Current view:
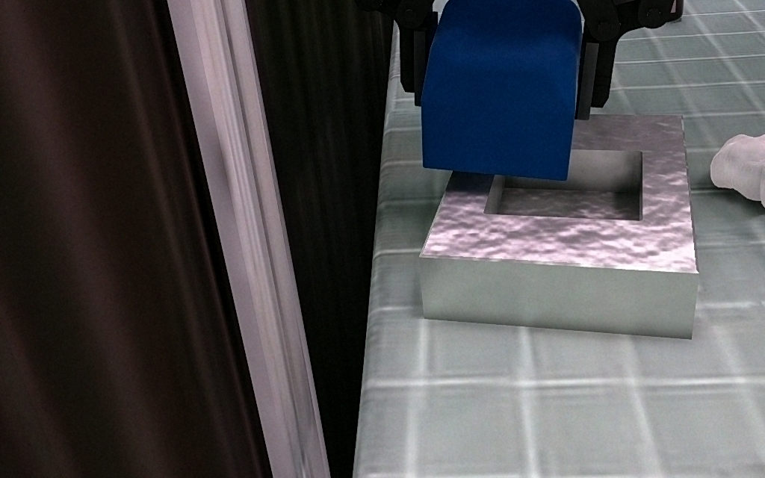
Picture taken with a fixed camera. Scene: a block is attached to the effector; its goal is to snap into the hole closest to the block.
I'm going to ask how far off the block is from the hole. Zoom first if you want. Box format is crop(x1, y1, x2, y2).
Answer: crop(290, 0, 740, 450)
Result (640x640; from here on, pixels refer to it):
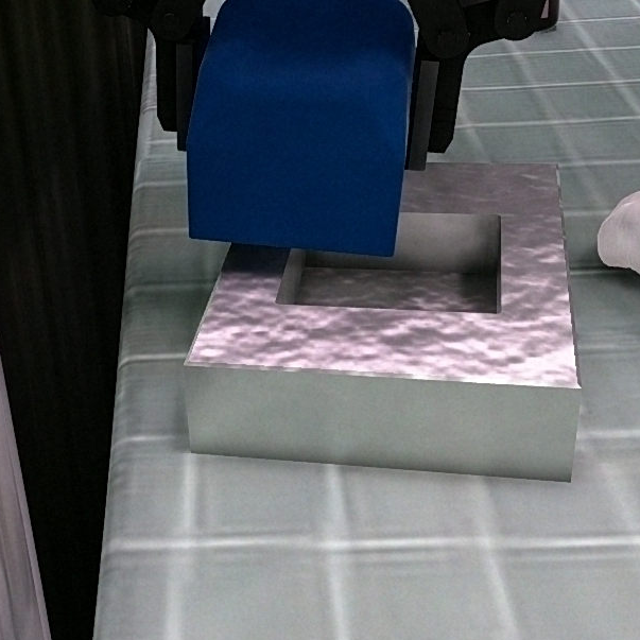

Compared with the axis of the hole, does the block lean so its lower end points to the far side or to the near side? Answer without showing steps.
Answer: far side

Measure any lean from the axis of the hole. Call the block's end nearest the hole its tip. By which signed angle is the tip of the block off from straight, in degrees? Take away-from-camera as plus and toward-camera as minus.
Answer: +12°

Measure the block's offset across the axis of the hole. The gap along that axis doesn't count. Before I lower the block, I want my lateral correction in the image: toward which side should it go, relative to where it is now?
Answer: The right.

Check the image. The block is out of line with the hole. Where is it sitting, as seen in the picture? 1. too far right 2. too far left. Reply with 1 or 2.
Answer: 2

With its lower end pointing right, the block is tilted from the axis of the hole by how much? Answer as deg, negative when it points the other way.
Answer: -4

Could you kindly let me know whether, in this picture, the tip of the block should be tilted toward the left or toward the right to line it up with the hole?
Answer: The tip should be tilted toward the right.

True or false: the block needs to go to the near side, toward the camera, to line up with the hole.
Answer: True

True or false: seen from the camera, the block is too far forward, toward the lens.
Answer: False

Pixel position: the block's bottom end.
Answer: [301, 186]

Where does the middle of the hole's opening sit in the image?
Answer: [392, 257]

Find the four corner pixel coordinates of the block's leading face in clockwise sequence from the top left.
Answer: [220, 125], [405, 139], [393, 257], [187, 238]

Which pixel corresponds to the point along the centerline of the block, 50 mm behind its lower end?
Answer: [307, 51]

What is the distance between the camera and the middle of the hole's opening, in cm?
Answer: 39.6 cm

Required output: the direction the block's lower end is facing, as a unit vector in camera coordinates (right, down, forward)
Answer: [0.06, 0.72, 0.69]

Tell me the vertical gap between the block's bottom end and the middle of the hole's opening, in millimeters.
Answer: 17.4 mm

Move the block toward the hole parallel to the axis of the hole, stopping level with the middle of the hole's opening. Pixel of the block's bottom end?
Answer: [302, 234]
